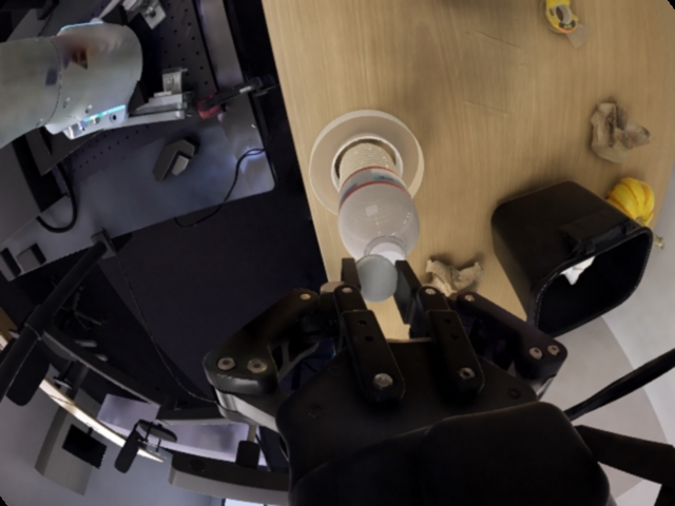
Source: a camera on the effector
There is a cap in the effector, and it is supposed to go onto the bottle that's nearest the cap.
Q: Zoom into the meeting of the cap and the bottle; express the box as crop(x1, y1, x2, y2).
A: crop(310, 220, 420, 330)
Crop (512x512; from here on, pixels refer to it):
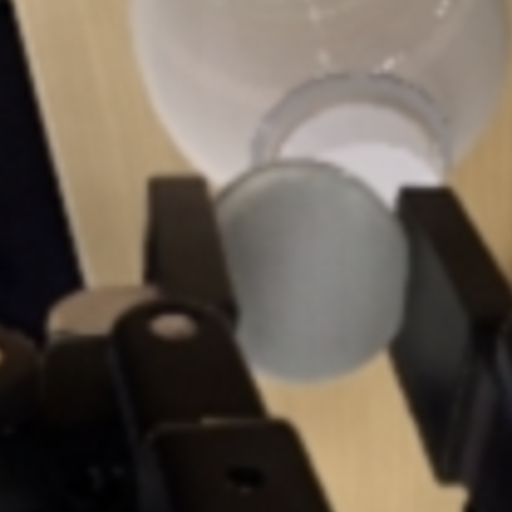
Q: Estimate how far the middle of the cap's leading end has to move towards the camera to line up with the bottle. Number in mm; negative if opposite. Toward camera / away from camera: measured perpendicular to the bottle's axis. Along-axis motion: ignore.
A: 0.5
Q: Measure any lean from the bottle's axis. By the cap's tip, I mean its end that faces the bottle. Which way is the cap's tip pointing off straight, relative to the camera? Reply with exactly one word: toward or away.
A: away
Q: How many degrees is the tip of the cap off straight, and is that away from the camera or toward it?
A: 30°, away from the camera
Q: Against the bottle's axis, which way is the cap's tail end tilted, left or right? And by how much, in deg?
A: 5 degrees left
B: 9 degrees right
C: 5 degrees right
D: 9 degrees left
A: B
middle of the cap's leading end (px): [294, 265]
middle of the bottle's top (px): [361, 210]
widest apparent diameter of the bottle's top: 164 px
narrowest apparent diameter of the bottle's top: 127 px
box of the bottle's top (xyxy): [280, 143, 441, 272]
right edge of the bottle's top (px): [442, 197]
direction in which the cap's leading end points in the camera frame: [-0.04, -0.08, 1.00]
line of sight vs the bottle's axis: 39 degrees
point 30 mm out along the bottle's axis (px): [391, 368]
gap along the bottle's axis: 8.3 mm
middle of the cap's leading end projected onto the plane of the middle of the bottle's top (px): [289, 225]
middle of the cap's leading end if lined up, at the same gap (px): [368, 250]
